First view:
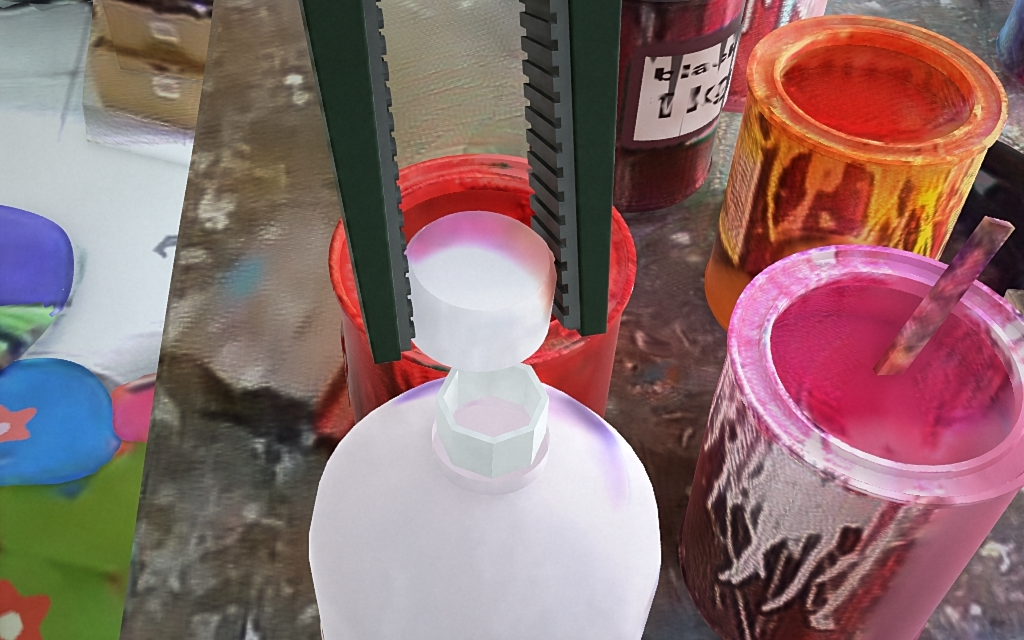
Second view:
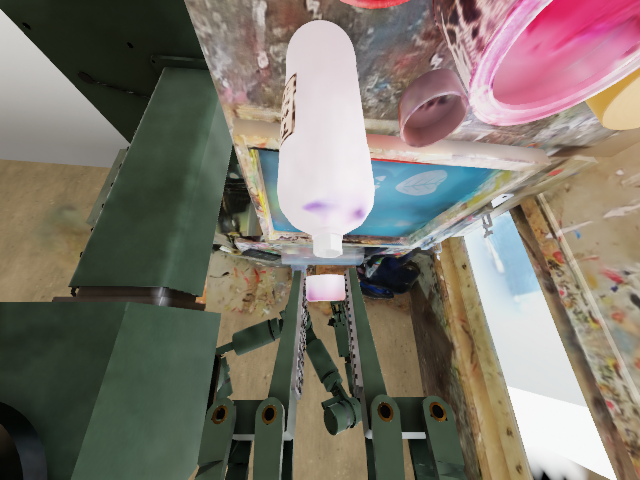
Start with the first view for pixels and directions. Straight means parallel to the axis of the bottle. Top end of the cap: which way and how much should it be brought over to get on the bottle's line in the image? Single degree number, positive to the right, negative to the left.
-2°

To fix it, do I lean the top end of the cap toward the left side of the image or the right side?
Left side

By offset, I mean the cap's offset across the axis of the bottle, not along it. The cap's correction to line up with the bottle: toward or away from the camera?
Toward

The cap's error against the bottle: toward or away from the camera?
Away

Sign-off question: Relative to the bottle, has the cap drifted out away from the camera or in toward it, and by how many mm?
Out away from the camera, 5 mm

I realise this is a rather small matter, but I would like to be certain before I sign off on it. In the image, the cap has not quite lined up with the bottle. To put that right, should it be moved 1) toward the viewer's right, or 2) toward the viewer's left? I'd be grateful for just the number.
1

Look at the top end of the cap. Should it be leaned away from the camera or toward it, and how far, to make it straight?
Away from the camera, 4 degrees

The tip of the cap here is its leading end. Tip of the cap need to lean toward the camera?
Yes
